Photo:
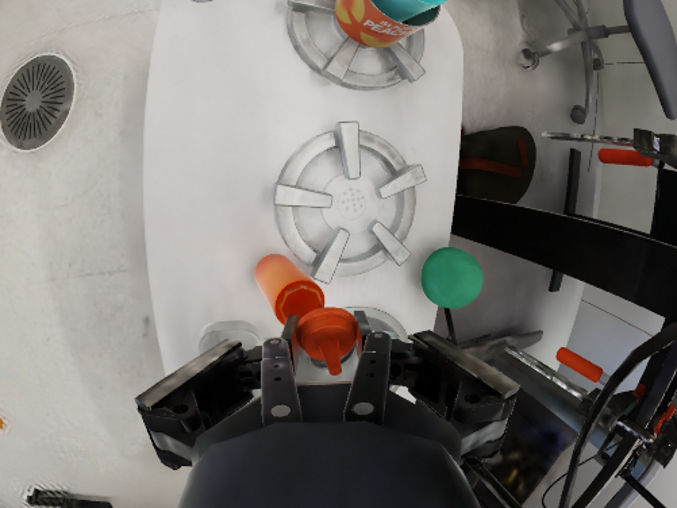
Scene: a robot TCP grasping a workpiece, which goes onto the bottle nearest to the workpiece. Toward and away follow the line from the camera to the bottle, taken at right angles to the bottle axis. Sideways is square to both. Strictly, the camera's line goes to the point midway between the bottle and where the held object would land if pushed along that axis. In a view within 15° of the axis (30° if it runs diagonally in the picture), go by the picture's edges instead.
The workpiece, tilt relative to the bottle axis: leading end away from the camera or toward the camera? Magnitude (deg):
Toward, 10 deg

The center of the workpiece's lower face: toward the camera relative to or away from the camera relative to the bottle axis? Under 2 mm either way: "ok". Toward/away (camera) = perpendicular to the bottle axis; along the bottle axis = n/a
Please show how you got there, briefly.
Leading end at [326, 329], bottle at [302, 307]
Gap along the axis ≈ 30.9 mm
Pushed straight on, it lands at [312, 307]
Its miss has a component of 5.3 px away from the camera
Scale that way ≈ 1.36 px/mm
Offset = 5.3 / 1.36 = 3.9 mm
So: Away

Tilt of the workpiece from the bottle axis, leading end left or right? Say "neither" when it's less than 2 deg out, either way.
Right

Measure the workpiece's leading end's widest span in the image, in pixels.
62 px

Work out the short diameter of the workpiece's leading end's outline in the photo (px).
43 px

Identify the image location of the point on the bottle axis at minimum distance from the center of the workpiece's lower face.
[315, 329]
